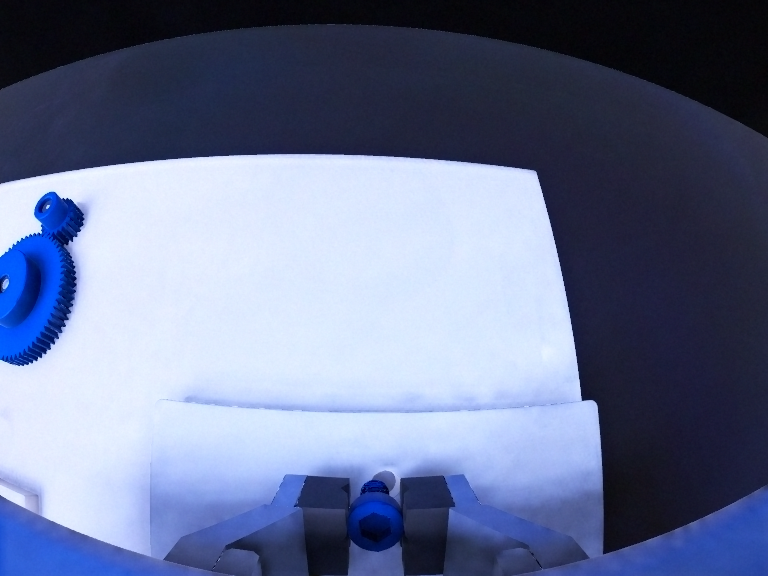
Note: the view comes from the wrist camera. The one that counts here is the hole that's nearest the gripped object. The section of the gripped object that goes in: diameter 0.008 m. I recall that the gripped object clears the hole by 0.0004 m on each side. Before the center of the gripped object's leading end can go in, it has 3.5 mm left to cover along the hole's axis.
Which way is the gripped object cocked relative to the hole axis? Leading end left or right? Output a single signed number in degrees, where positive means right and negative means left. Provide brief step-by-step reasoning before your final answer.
Leading end at (374, 492)
20 mm back along its center line: (375, 515)
If it were straight, that would be at (379, 502)
The difference has a component of 4.4 px left
At about 4.28 px/mm, that's 4.4 / 4.28 = 1.0 mm
Its back end leans asin(1.0 / 20) = 3° that way, so its leading end points right
Final answer: 3

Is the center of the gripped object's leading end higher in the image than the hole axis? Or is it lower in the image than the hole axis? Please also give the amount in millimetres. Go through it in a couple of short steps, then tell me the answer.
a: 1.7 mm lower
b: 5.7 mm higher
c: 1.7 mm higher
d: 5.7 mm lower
Leading end at (374, 492), hole at (385, 485)
Gap along the axis ≈ 3.5 mm
Pushed straight in, it lands at (373, 490)
Its miss has a component of 5.5 px down in the image
Scale that way ≈ 3.24 px/mm
Offset = 5.5 / 3.24 = 1.7 mm
Final answer: a

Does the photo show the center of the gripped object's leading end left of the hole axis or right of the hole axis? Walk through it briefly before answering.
Leading end at (374, 492), hole at (385, 485)
Gap along the axis ≈ 3.5 mm
Pushed straight in, it lands at (373, 490)
Its miss has a component of 12.0 px left
Scale that way ≈ 3.41 px/mm
Offset = 12.0 / 3.41 = 3.5 mm
Final answer: left

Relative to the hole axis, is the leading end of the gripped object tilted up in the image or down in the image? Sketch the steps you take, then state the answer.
Leading end at (374, 492)
20 mm back along its center line: (375, 515)
If it were straight, that would be at (379, 502)
The difference has a component of 13.0 px down in the image
At about 4.0 px/mm, that's 13.0 / 4.0 = 3.2 mm
Its back end leans asin(3.2 / 20) = 9° that way, so its leading end points up in the image
Final answer: up
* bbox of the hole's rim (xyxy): [370, 470, 400, 499]
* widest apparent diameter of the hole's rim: 30 px
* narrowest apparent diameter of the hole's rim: 29 px
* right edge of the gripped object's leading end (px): (389, 492)
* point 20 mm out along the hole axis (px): (393, 493)
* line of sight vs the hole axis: 8°
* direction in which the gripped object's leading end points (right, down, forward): [-0.03, 0.24, 0.97]
